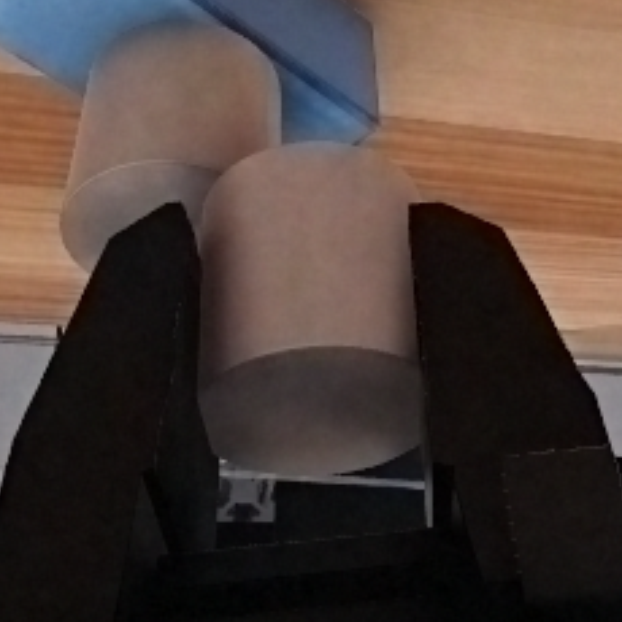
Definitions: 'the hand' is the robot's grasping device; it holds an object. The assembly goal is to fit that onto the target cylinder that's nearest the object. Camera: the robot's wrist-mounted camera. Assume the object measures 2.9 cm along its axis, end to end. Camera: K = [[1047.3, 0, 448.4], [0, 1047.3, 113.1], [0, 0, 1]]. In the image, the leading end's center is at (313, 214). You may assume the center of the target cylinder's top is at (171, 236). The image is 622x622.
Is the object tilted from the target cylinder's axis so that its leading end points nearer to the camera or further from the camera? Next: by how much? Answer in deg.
nearer, 1 deg

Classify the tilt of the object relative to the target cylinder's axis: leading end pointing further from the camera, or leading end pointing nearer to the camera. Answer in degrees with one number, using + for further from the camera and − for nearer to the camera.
-1

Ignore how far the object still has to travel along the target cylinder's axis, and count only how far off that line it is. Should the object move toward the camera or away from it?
away

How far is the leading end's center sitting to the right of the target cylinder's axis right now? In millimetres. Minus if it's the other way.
18.4

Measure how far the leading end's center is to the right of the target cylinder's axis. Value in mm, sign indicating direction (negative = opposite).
18.4
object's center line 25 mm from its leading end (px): (318, 383)
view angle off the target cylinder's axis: 50 deg
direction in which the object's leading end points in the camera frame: [-0.11, -0.70, 0.70]
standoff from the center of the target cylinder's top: 2.4 mm
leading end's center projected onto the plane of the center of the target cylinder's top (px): (313, 200)
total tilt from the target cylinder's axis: 1 deg
